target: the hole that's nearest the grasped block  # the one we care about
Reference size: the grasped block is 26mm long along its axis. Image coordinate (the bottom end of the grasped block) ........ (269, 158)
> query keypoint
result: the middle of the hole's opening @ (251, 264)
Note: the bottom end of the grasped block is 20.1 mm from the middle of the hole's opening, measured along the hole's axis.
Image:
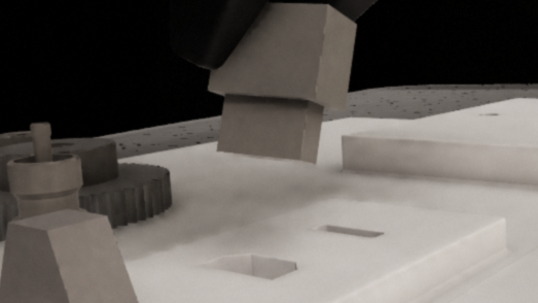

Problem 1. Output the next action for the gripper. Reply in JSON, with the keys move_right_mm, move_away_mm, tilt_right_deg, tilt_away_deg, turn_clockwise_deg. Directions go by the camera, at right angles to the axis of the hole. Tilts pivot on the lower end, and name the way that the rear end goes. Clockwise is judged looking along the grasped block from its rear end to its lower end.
{"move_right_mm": -4.3, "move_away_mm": 4.5, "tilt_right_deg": -12, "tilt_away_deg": -11, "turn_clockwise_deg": 0}
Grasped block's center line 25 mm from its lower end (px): (289, 18)
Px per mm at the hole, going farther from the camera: 1.6
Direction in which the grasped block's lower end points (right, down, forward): [-0.13, 0.99, -0.07]
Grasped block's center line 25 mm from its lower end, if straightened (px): (259, 12)
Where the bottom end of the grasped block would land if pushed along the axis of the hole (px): (276, 269)
